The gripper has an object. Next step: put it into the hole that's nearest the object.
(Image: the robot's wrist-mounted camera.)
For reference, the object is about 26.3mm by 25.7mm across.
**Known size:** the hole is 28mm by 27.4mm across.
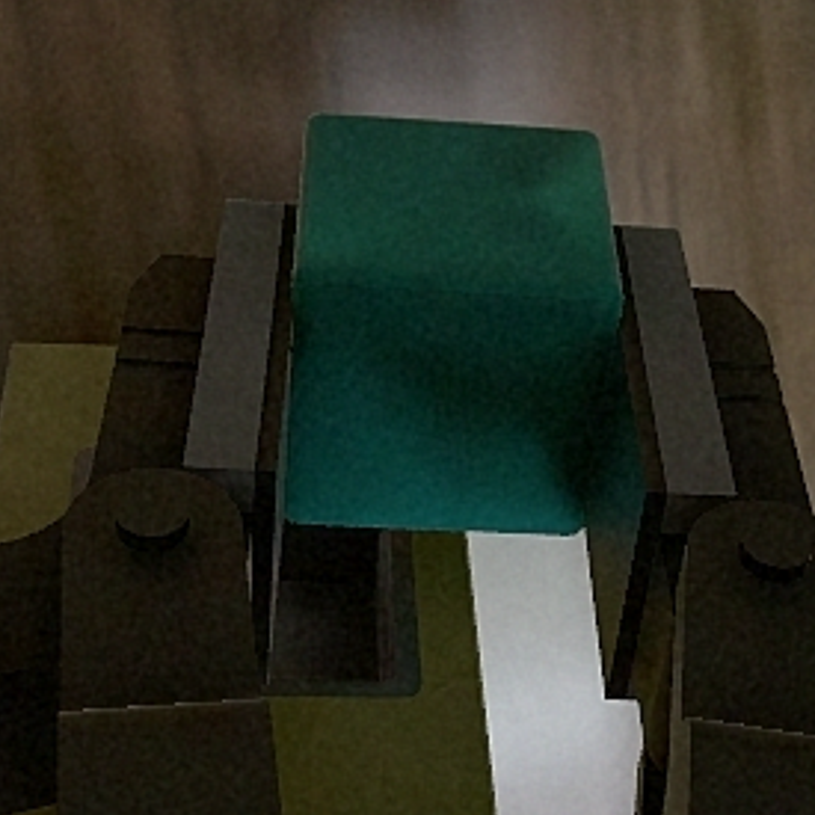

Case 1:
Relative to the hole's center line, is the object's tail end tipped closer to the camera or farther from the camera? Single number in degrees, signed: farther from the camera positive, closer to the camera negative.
1
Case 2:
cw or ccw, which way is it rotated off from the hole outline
cw
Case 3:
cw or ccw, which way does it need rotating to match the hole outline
ccw
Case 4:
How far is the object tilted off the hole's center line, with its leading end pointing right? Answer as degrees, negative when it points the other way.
1
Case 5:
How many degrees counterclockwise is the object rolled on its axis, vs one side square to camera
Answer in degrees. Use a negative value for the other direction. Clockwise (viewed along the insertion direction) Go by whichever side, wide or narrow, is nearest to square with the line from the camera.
4
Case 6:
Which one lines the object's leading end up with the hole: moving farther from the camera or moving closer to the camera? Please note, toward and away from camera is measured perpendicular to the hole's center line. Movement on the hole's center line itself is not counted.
closer
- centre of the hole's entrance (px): [239, 565]
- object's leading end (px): [432, 440]
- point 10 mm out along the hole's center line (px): [243, 485]
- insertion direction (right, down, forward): [-0.11, 0.78, 0.61]
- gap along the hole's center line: 0.0112 m
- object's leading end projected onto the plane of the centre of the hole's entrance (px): [421, 527]
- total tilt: 1°
